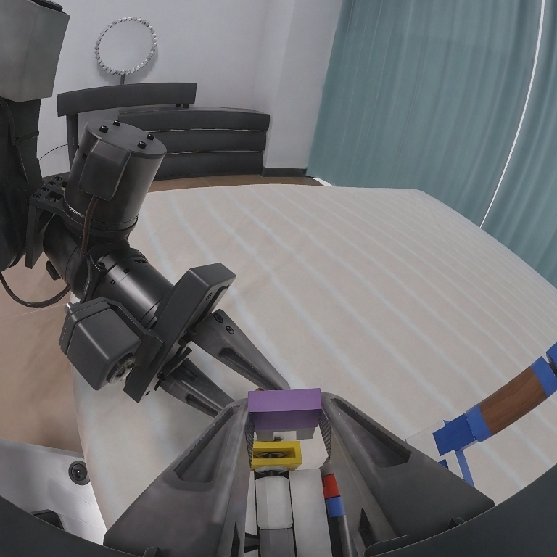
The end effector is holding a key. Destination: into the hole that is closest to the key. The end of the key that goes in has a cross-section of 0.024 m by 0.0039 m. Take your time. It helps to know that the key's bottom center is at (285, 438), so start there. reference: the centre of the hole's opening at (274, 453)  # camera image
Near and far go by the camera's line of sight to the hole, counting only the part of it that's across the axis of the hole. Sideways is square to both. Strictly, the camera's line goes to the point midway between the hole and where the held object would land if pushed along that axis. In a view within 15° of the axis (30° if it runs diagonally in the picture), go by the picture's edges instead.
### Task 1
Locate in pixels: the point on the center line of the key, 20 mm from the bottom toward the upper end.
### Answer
(284, 423)
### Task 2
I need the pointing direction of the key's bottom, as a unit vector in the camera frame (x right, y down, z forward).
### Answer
[0.02, 0.78, 0.63]
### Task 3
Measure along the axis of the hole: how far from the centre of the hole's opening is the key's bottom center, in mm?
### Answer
38.6 mm
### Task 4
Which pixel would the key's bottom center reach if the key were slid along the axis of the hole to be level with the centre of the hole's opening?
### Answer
(272, 458)
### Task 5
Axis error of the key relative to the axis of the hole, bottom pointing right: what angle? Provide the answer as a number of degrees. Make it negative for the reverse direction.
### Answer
9
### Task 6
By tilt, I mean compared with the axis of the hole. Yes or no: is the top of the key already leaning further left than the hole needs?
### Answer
yes
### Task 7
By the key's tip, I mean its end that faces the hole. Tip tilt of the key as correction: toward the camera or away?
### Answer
As correction, the tip should be tilted 7° toward the camera.
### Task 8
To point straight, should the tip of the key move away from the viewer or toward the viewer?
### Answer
toward
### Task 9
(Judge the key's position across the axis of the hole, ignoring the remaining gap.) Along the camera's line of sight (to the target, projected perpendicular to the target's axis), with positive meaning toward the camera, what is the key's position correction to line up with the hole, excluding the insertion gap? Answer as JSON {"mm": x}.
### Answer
{"mm": -3.4}
